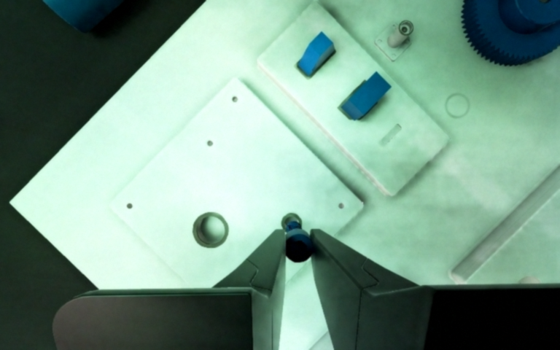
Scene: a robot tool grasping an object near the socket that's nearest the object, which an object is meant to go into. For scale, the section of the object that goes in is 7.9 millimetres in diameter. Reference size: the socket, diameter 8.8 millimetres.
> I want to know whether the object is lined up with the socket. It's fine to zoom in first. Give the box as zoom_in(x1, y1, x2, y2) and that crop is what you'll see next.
zoom_in(240, 200, 340, 300)
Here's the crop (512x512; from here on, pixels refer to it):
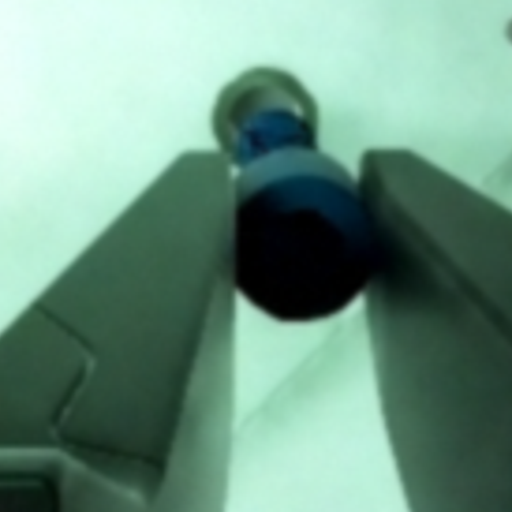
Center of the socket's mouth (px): (265,122)
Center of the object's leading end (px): (276,145)
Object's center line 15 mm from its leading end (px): (288,195)
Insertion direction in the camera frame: [0.00, -0.03, 1.00]
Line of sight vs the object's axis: 18°
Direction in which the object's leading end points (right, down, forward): [-0.02, -0.09, 1.00]
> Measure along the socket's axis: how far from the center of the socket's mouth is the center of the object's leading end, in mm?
Hard to tell from nearly end-on: roughly 9 to 25 mm. A look from the side would settle it.
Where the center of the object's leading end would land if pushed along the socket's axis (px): (266,105)
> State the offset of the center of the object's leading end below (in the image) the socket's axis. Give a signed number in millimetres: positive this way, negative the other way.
-2.0
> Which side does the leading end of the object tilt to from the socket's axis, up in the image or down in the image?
Up
